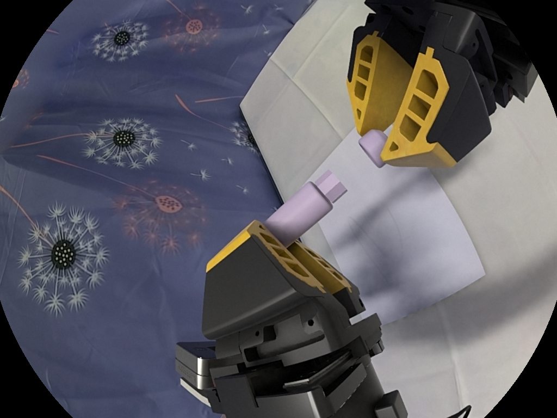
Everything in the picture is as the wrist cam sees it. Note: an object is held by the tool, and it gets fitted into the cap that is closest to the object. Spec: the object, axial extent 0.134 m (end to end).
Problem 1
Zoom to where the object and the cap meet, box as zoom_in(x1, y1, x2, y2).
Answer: zoom_in(270, 110, 410, 250)
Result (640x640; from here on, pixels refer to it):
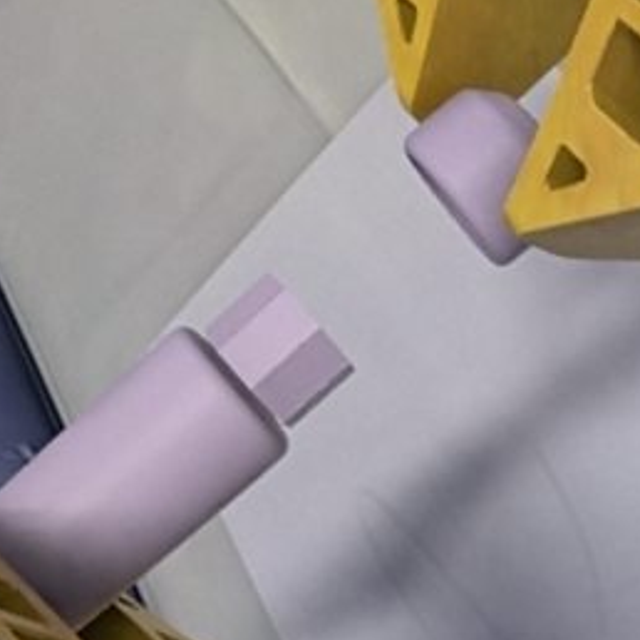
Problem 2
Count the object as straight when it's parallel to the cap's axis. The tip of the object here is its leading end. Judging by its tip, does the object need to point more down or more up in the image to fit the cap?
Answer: down
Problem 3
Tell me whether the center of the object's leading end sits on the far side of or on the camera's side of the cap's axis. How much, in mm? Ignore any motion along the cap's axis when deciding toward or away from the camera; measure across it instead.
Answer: Can't tell exactly from this view: probably between 24.0 mm to the camera's side and 3.0 mm to the camera's side. A closer look or another angle would help.
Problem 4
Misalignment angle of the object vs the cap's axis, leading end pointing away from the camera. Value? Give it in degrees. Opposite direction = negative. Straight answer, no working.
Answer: +8.5
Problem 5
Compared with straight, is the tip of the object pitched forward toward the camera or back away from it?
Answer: The tip is pitched back away from the camera.
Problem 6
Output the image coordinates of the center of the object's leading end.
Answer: (312, 320)
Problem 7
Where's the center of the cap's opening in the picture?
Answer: (450, 206)
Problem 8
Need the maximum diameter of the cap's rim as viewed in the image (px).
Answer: 140 px
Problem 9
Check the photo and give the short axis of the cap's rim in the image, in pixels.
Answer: 9 px
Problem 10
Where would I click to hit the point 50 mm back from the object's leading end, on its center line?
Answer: (34, 567)
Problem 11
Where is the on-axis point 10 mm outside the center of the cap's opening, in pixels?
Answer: (393, 252)
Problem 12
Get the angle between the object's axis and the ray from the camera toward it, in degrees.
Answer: 88.7°
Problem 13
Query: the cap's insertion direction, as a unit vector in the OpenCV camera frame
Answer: [0.69, -0.58, -0.43]
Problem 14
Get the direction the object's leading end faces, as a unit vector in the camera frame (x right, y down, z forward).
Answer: [0.70, -0.65, -0.29]
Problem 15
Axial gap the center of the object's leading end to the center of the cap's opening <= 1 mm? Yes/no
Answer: No
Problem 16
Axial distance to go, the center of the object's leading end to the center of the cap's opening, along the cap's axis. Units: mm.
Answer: 23.3 mm
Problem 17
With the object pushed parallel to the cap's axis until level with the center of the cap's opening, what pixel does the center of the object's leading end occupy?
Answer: (454, 205)
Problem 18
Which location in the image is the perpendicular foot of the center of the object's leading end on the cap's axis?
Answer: (318, 313)
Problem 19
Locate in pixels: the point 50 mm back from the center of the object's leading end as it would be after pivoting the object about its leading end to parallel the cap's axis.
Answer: (37, 536)
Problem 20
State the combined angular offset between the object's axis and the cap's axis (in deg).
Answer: 9.2°
